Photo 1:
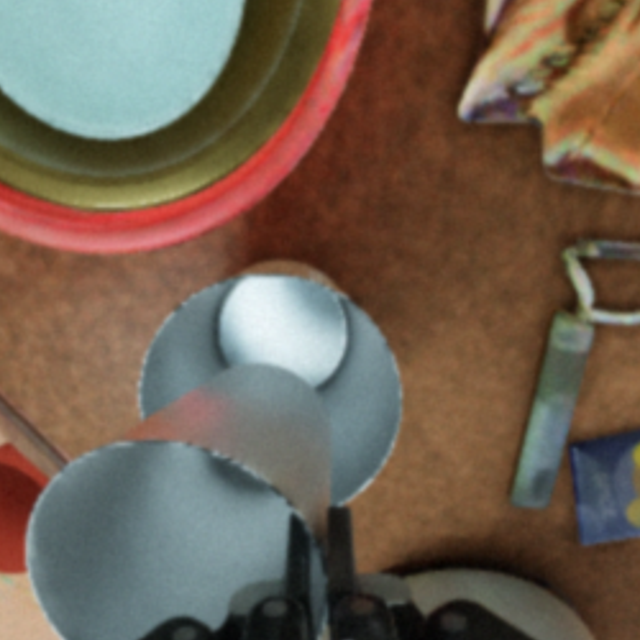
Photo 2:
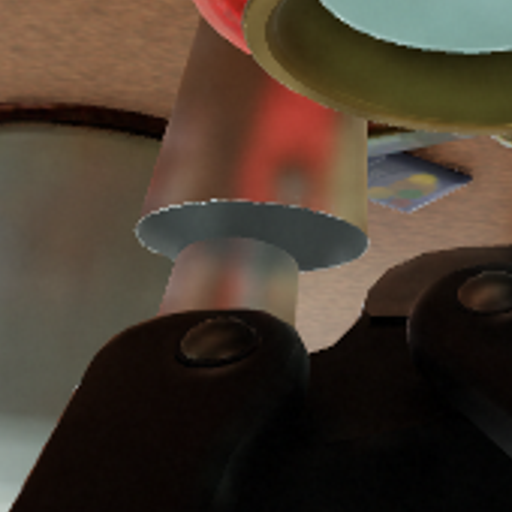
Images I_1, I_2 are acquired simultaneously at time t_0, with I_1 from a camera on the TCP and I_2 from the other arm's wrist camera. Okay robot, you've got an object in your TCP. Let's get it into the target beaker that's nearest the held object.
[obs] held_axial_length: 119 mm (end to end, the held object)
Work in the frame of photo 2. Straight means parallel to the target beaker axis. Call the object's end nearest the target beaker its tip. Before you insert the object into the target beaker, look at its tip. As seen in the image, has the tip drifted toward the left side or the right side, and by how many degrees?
The right side, 3 degrees
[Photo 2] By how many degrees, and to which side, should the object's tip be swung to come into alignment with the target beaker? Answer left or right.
3 degrees, left
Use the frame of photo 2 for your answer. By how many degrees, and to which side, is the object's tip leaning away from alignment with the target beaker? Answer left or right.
3 degrees, right
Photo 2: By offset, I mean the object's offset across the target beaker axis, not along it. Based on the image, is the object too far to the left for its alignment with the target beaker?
Yes
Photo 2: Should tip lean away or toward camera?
toward
